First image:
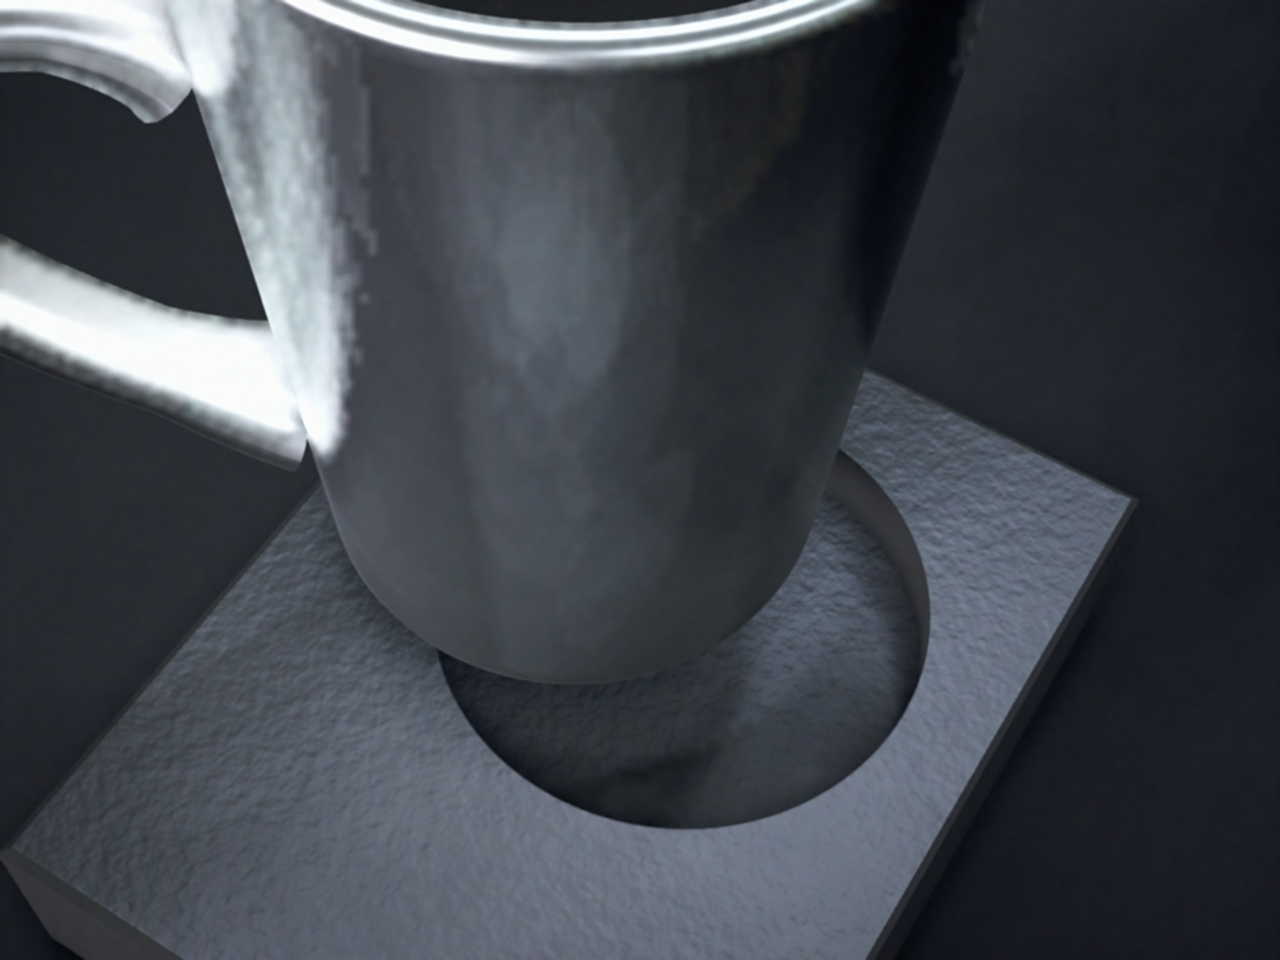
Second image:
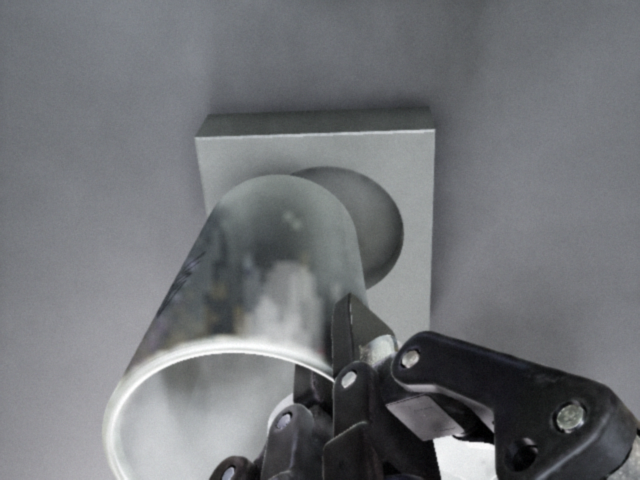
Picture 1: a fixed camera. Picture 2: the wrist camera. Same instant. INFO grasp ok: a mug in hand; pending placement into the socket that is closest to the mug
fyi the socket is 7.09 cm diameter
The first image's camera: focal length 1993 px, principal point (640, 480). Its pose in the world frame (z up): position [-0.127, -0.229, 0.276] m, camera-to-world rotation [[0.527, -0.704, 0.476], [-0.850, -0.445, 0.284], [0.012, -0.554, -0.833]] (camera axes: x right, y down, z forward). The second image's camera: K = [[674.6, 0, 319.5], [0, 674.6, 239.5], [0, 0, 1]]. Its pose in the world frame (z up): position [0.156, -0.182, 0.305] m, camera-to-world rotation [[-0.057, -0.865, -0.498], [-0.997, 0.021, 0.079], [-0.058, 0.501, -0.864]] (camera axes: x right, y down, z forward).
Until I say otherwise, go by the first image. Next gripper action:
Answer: Move the mug 15.3 mm right and 13.8 mm closer to the camera. Then slide it straight in.
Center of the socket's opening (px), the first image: (681, 598)
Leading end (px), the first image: (575, 475)
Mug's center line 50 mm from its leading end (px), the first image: (575, 250)
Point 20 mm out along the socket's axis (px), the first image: (685, 522)
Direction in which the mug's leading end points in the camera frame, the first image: [-0.03, 0.54, 0.84]
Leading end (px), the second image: (281, 241)
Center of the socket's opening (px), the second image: (327, 235)
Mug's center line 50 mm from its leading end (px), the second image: (271, 305)
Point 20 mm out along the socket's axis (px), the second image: (325, 258)
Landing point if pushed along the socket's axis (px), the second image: (284, 229)
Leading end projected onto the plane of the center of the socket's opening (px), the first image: (576, 515)
